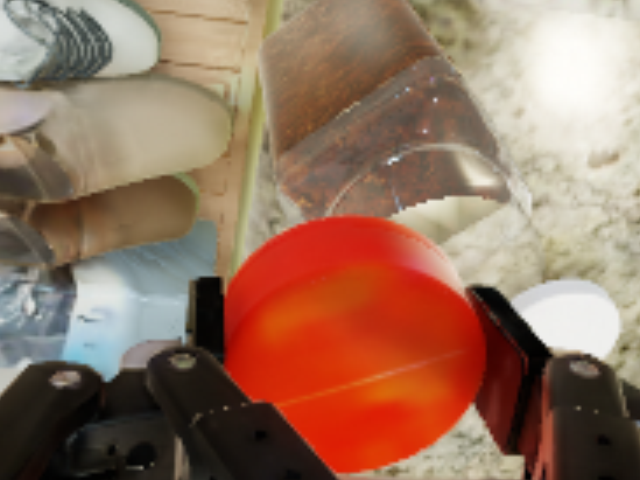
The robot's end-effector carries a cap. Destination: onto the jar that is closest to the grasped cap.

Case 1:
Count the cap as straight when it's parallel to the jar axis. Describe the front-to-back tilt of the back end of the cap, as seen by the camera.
Leaning toward the camera

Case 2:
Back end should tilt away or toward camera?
away

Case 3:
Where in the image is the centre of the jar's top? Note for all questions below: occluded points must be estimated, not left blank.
(439, 286)

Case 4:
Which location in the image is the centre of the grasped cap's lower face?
(340, 321)

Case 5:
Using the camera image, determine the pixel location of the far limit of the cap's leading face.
(373, 407)

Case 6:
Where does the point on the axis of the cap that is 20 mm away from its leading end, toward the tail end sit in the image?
(354, 376)

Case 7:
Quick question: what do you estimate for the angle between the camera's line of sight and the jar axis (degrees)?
42.2 deg

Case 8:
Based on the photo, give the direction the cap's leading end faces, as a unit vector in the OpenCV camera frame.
[-0.05, -0.54, 0.84]

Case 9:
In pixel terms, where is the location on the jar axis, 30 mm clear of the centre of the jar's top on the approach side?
(476, 375)

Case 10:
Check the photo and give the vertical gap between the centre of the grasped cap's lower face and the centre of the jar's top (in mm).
9 mm

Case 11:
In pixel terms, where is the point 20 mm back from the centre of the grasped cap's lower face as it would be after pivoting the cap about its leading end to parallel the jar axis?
(355, 384)

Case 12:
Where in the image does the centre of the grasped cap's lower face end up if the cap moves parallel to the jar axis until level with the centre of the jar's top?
(335, 297)

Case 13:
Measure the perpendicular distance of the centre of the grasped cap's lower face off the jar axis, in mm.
25 mm
